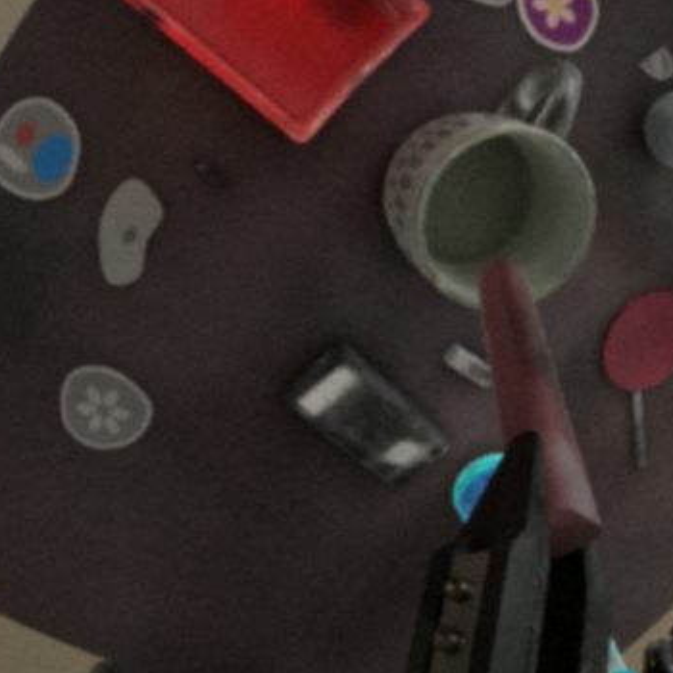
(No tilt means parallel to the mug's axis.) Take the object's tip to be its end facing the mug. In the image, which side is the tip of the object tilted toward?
Right
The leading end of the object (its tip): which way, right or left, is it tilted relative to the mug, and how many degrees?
Right, 14°
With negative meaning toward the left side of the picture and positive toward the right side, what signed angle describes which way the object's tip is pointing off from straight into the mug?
+14°
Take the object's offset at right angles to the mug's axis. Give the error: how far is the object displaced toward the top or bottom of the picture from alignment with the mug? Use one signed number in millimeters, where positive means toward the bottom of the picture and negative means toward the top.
+2.9 mm
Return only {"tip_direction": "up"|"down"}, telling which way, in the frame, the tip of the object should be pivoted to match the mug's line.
{"tip_direction": "down"}
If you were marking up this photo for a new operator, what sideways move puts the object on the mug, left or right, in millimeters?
Right, 29.7 mm
